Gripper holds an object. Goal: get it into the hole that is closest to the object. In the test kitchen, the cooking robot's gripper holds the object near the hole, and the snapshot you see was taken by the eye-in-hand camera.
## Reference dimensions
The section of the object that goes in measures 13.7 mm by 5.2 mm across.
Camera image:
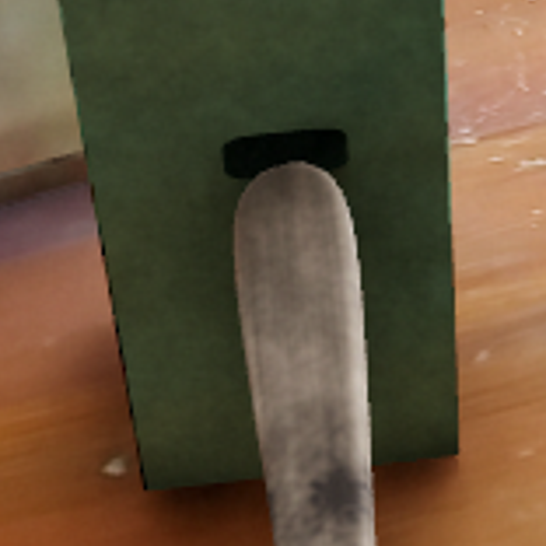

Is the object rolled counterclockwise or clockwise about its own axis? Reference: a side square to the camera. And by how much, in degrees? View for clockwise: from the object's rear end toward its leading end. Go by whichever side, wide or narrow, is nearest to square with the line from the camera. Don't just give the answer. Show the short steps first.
Across its leading end, its midline runs from x=253, y=182 to x=320, y=167
Square to the camera, that would run from x=252, y=178 to x=321, y=171
So it's rolled about 10° counterclockwise
Answer: 10° counterclockwise

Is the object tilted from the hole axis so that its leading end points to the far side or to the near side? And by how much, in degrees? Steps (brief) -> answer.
Leading end at x=287, y=174
50 mm back along its center line: x=323, y=527
If it were straight, that would be at x=325, y=479
The difference has a component of 51.7 px to the far side
At about 7.04 px/mm, that's 51.7 / 7.04 = 7.3 mm
Its rear end leans asin(7.3 / 50) = 8° that way, so its leading end points to the near side
Answer: 8° to the near side

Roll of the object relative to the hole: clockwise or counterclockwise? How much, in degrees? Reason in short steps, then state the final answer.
Across its leading end, its midline runs from x=253, y=182 to x=320, y=167
Matched to the hole, that would run from x=252, y=178 to x=321, y=171
So it's rolled about 10° counterclockwise
Answer: 10° counterclockwise

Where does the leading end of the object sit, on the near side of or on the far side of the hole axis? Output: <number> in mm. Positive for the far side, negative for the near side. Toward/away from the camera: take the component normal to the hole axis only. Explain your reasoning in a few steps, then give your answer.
Leading end at x=287, y=174, hole at x=285, y=154
Gap along the axis ≈ 4.1 mm
Pushed straight in, it lands at x=284, y=154
Its miss has a component of 0.1 px to the far side
Scale that way ≈ 6.79 px/mm
Offset = 0.1 / 6.79 = 0.0 mm
Answer: 0.0

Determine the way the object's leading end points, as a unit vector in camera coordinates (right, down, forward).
[-0.10, -0.73, 0.68]

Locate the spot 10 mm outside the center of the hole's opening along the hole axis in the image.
x=292, y=205

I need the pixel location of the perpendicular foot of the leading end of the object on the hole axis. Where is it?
x=288, y=174
